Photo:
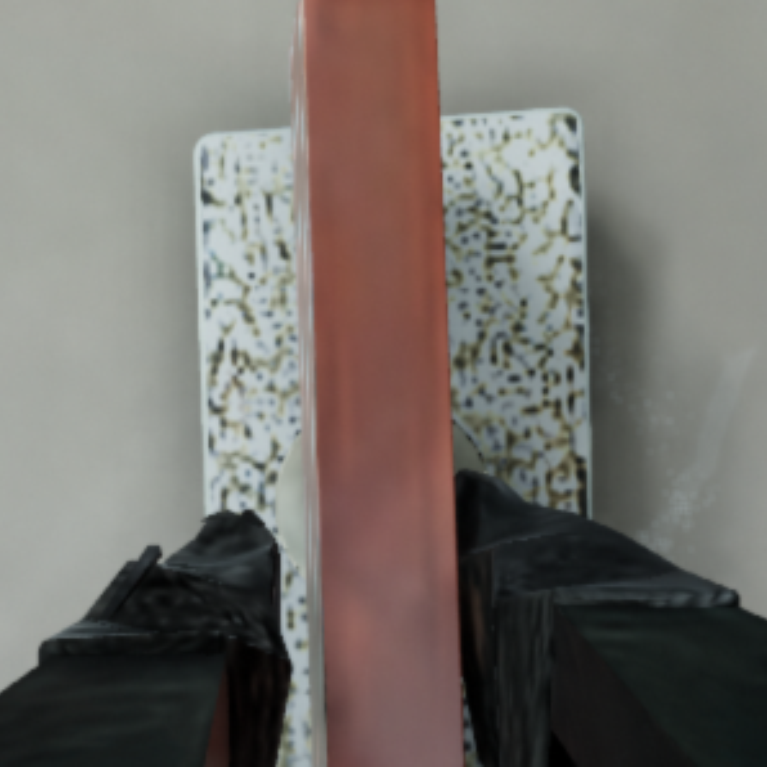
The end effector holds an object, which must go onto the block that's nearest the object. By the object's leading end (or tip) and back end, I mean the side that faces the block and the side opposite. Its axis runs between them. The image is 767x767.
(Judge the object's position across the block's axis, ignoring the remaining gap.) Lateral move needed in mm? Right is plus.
4.7 mm
